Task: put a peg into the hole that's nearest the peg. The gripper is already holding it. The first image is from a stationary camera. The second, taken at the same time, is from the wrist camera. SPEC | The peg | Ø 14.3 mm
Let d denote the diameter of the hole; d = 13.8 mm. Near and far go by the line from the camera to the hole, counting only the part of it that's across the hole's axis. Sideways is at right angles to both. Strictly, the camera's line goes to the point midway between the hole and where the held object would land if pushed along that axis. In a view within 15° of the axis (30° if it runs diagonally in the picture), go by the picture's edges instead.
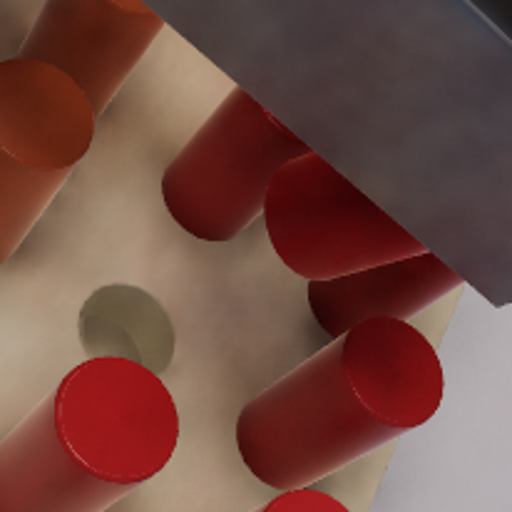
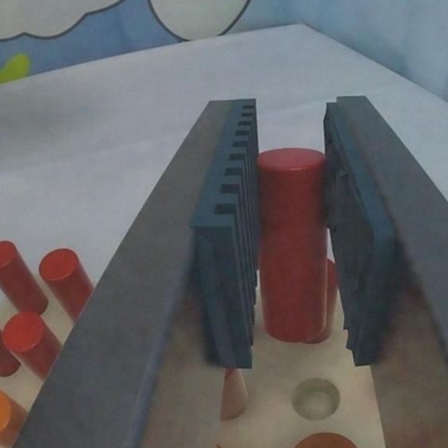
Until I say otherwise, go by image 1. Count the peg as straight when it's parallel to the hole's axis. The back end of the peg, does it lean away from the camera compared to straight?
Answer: Yes

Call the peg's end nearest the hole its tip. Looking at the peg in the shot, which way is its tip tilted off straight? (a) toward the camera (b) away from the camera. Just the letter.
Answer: a

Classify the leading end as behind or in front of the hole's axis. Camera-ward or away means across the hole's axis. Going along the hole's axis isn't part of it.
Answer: Behind

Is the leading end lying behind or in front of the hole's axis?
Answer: Behind

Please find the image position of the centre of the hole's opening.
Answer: (128, 331)

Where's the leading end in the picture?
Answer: (306, 221)

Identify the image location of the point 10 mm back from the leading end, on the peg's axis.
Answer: (370, 200)

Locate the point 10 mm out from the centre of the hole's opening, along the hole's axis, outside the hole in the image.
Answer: (157, 303)

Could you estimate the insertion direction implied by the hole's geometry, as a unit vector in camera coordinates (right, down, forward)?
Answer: [-0.41, 0.33, 0.85]

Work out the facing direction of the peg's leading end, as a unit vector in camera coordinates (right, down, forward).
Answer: [-0.64, 0.14, 0.76]

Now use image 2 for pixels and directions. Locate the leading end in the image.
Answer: (294, 323)

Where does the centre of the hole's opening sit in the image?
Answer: (315, 398)

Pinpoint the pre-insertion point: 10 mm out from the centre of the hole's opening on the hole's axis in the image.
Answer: (316, 386)

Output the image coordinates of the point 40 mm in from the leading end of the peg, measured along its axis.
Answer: (289, 158)

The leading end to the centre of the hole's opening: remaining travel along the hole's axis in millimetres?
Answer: 34.4 mm

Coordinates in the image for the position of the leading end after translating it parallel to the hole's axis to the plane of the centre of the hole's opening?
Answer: (295, 379)

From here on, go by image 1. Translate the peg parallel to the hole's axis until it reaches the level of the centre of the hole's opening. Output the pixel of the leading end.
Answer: (185, 329)

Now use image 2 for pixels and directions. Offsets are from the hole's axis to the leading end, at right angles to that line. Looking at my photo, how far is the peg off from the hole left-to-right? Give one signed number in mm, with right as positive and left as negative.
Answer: -6.0 mm

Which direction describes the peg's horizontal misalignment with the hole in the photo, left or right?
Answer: Left

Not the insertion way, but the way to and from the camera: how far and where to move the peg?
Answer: 6.3 mm closer to the camera

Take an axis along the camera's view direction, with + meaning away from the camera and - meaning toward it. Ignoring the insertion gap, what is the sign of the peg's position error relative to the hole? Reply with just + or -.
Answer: +
